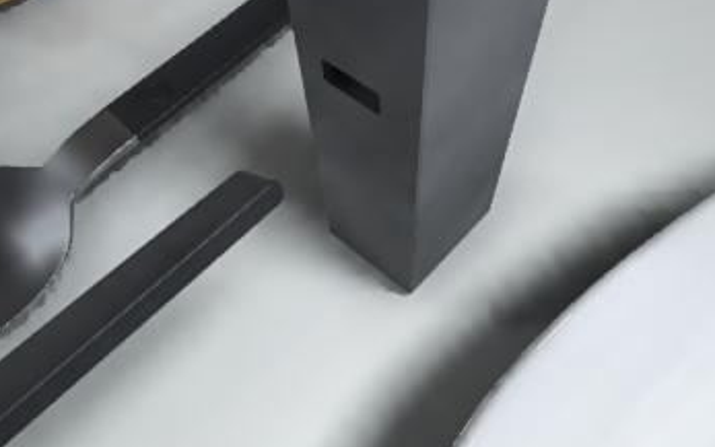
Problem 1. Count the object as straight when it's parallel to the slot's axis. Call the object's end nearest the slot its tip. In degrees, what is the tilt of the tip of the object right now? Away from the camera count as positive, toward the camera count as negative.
+2°

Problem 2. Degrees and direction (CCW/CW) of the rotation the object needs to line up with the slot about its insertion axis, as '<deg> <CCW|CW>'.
30 CW

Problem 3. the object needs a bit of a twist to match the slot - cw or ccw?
cw

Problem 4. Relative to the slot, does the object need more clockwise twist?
Yes.

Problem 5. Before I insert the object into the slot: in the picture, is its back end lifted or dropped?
Lifted

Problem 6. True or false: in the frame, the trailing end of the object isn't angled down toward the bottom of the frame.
True

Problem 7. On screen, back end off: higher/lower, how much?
Higher, 3°

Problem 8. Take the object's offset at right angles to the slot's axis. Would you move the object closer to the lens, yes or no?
No
